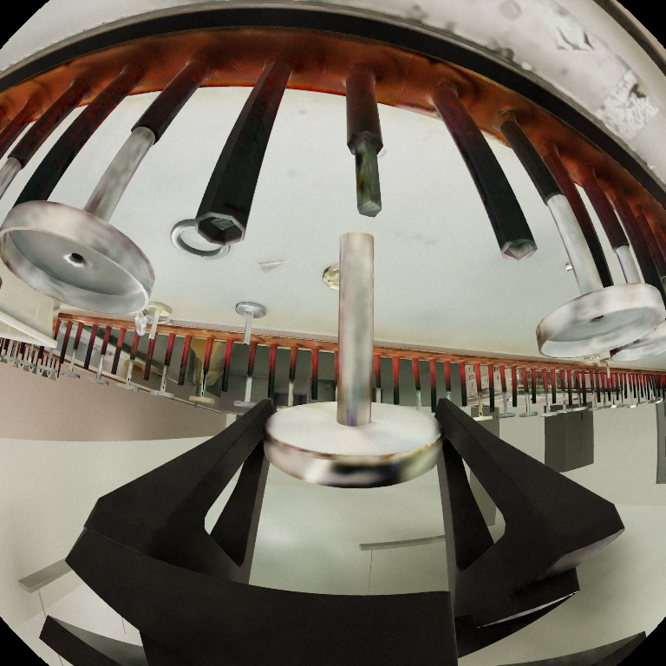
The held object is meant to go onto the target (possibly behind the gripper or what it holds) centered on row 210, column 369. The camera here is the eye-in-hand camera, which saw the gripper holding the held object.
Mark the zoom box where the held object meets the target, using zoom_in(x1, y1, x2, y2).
zoom_in(270, 170, 420, 320)
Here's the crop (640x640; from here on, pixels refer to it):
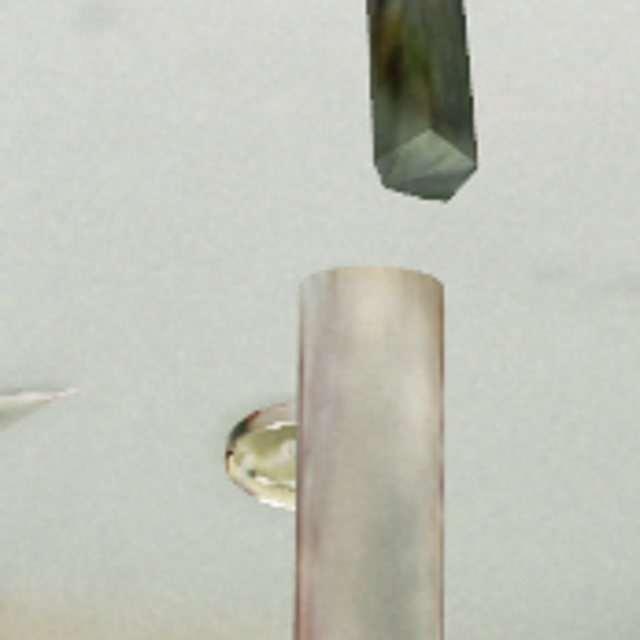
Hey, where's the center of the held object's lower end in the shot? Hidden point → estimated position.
[371, 288]
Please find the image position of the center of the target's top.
[425, 174]
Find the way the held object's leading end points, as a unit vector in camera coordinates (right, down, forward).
[0.02, -1.00, -0.01]
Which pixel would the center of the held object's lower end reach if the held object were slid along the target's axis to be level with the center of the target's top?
[372, 221]
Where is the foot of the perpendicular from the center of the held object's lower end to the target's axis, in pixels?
[426, 241]
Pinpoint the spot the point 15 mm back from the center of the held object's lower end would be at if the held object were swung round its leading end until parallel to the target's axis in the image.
[367, 438]
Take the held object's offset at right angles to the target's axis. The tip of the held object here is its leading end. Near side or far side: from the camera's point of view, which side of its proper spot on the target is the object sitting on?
Far side
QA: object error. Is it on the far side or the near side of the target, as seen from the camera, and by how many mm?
Far side, 6 mm
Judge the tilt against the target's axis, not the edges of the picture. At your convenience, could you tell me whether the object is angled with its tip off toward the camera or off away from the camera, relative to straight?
Toward
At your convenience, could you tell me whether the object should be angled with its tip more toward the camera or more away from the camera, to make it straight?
Away
